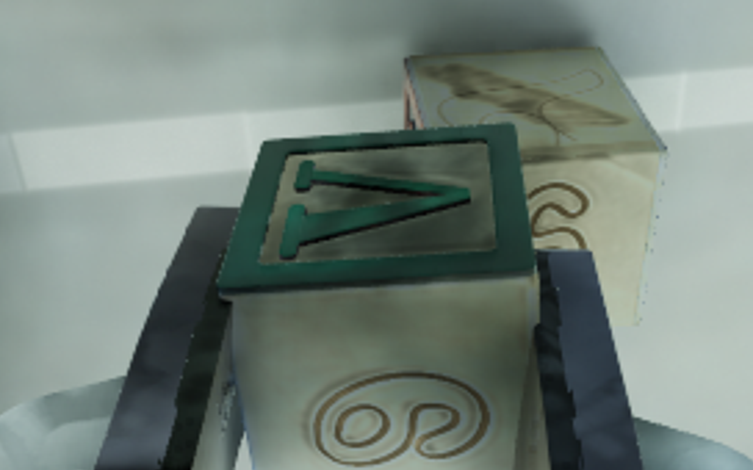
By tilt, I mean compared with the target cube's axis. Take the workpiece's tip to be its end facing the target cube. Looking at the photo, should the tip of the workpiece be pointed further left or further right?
It should be pointed further left.

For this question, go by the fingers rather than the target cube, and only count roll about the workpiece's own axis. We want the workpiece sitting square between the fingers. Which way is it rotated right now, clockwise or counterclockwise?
Right now it's rotated counterclockwise, by 6°.

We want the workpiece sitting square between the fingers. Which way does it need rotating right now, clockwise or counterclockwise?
It needs rotating clockwise, by 6°.

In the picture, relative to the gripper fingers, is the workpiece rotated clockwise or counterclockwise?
It's rotated counterclockwise.

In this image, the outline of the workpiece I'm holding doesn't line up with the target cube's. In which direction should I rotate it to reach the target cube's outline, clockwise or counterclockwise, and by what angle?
Clockwise, 4°.

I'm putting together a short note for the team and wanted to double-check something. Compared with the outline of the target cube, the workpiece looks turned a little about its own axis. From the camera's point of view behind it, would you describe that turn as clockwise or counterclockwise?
Counterclockwise

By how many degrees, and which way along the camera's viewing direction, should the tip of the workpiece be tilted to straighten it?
8° toward the camera

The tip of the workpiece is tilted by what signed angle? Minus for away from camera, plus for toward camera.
-8°

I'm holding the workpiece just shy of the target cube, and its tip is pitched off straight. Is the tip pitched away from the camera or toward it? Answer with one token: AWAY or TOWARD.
AWAY

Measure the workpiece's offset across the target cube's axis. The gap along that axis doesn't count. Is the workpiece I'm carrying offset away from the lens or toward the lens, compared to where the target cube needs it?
It's offset toward the lens.

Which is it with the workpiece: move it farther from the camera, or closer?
Move it farther from the camera, 12 mm.

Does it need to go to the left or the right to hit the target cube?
right
